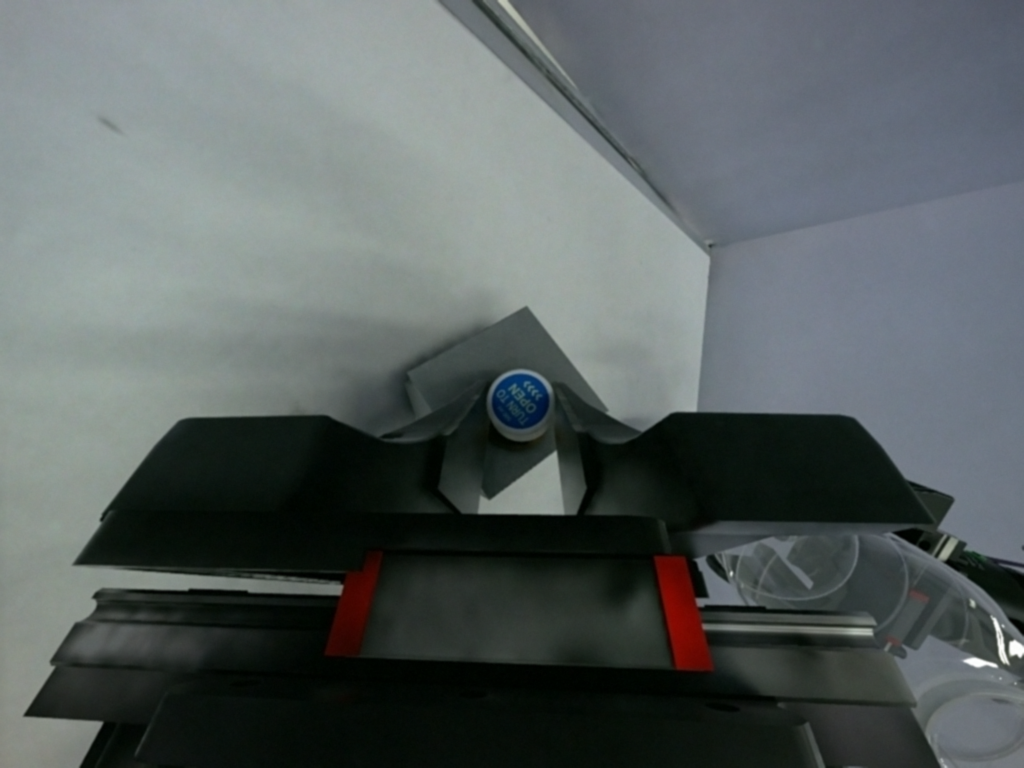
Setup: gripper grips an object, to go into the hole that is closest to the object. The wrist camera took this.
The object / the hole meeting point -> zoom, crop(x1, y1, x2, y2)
crop(470, 360, 620, 510)
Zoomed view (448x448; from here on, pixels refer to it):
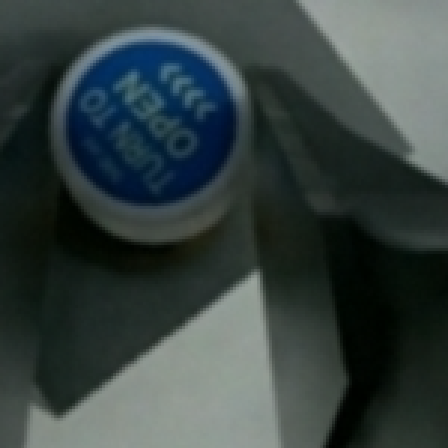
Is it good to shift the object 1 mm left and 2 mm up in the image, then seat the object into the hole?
Not yet. Swing the object's rear end 11° right, pivoting on its leading end. Then make that move, and slide it straight in.
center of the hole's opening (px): (132, 160)
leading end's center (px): (155, 148)
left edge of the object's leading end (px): (61, 150)
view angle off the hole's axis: 15°
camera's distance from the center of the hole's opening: 16.6 cm
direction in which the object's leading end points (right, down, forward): [0.07, 0.33, 0.94]
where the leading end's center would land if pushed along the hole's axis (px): (139, 173)
